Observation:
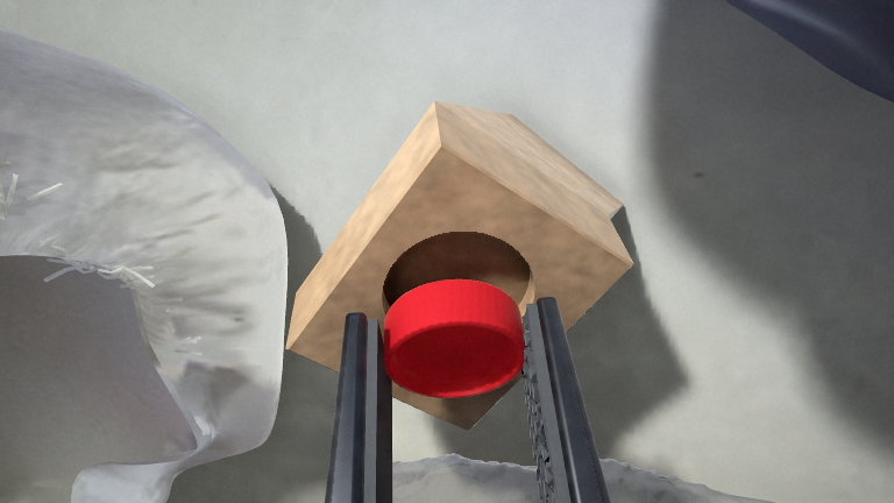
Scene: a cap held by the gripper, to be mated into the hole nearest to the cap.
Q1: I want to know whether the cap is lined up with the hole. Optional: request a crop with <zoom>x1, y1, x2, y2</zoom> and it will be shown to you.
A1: <zoom>300, 110, 650, 460</zoom>
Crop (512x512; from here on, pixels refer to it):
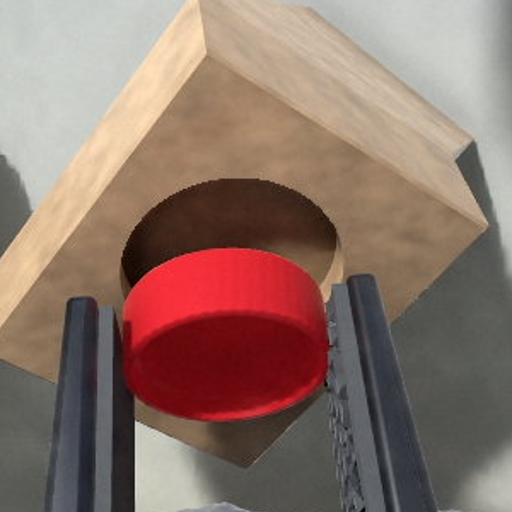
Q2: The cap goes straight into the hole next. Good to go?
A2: No. Tilt the cap's tail end 2° to the right and 16° nearer to the camera, pivoting on its leading end. Move the cap 0.0022 m to the right. Then push it straight in.
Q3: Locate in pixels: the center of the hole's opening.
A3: x=232, y=273
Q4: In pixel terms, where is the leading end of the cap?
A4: x=222, y=306
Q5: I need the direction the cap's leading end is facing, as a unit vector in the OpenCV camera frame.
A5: [-0.06, -0.75, 0.66]
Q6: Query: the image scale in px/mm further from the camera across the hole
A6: 5.0
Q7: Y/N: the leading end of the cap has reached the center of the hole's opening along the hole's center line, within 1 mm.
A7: No
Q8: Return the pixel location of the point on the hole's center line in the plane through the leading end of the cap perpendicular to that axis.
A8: x=237, y=308
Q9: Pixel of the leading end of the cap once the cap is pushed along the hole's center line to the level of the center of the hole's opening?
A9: x=218, y=272
